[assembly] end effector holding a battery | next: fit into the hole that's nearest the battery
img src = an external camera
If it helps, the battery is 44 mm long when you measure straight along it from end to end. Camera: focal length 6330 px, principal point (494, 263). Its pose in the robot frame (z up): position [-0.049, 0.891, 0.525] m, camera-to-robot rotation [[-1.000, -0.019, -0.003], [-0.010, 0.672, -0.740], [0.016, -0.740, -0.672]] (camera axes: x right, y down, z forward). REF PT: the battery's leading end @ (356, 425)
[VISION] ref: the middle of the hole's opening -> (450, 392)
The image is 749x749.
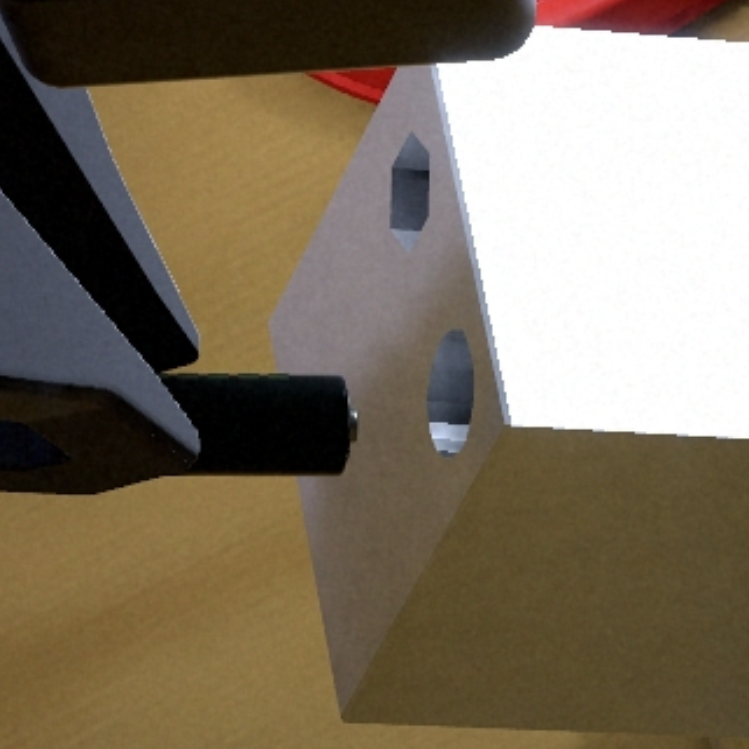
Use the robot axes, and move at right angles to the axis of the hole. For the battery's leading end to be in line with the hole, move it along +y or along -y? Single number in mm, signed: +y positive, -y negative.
-2.7
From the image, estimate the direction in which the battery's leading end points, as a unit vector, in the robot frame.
[-0.99, -0.11, -0.08]
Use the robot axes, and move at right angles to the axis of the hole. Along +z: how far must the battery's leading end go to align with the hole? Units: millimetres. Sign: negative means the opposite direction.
2.7
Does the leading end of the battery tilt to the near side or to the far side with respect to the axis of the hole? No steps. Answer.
Near side
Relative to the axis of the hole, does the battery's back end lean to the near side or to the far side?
Far side
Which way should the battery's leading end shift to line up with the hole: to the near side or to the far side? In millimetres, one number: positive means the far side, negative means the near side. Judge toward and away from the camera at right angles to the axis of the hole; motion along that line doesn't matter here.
0.1
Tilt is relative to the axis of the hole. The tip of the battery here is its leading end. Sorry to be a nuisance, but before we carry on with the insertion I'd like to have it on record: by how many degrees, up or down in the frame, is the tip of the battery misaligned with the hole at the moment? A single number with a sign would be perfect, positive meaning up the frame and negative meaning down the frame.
+3.0°
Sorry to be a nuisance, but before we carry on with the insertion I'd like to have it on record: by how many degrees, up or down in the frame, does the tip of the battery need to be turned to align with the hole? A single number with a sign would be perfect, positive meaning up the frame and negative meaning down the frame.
-3.0°
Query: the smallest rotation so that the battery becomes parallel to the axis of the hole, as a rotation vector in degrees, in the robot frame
[1, -11, 8]
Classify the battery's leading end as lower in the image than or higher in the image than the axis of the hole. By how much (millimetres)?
Lower, 3.8 mm
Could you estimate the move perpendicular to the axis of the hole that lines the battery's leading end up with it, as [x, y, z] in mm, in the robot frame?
[-0.1, -2.7, 2.7]
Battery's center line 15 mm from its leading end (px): (207, 425)
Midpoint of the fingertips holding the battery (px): (146, 415)
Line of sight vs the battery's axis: 83.4 degrees
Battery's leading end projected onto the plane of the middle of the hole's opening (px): (448, 430)
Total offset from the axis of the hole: 3.8 mm
